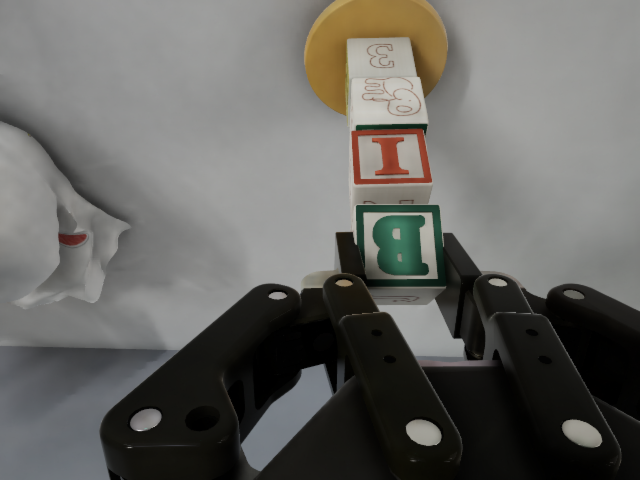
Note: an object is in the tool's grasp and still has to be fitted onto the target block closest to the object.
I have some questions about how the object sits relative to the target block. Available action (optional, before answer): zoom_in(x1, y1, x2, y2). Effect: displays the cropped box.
zoom_in(280, 120, 480, 320)
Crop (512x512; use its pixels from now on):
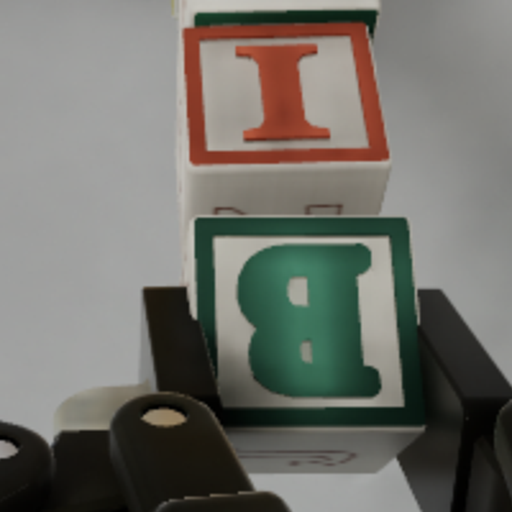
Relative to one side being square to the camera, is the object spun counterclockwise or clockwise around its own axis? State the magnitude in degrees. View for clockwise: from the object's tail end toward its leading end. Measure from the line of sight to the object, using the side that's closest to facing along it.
clockwise, 9 degrees
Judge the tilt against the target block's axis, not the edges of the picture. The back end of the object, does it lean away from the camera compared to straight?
Yes
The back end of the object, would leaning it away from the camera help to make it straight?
No
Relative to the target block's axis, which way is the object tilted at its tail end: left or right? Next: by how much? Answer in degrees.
left, 3 degrees
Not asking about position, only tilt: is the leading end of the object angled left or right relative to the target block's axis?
right
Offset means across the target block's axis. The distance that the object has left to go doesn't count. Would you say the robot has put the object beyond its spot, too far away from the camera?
No
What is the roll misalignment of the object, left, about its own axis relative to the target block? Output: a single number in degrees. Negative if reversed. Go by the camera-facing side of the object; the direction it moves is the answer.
-2
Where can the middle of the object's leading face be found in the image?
(285, 253)
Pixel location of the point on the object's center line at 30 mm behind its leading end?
(295, 453)
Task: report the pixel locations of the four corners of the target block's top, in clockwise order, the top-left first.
(185, 167), (396, 162), (364, 285), (181, 289)
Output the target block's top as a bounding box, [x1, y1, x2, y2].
[181, 162, 396, 289]
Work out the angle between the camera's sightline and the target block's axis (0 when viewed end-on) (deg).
53 degrees
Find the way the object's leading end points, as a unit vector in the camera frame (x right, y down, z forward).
[0.00, -0.95, 0.32]
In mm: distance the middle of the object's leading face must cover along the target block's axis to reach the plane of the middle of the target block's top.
8 mm
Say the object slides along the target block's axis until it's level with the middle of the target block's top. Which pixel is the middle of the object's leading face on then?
(280, 209)
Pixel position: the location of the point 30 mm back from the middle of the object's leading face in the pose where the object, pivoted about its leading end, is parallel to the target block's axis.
(305, 433)
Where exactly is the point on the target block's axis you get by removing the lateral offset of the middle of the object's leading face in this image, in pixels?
(285, 273)
